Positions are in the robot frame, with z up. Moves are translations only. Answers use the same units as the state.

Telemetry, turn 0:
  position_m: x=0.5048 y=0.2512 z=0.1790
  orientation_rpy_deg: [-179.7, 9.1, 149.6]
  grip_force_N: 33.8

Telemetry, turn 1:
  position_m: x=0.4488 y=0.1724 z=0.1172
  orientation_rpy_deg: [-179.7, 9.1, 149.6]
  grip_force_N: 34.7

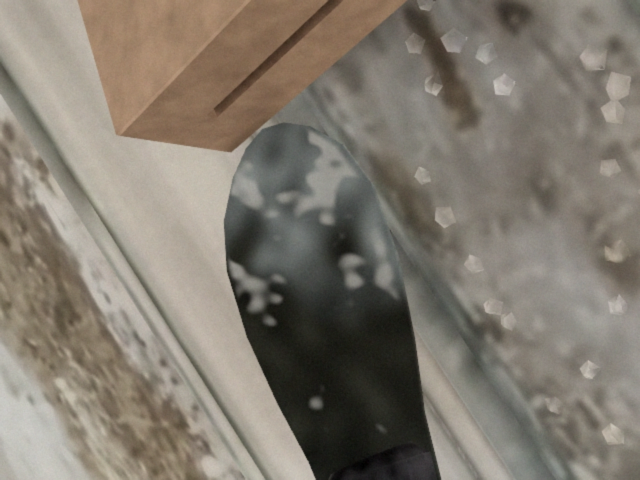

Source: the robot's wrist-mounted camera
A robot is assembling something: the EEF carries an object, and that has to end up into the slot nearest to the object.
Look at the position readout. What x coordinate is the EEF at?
0.4488 m
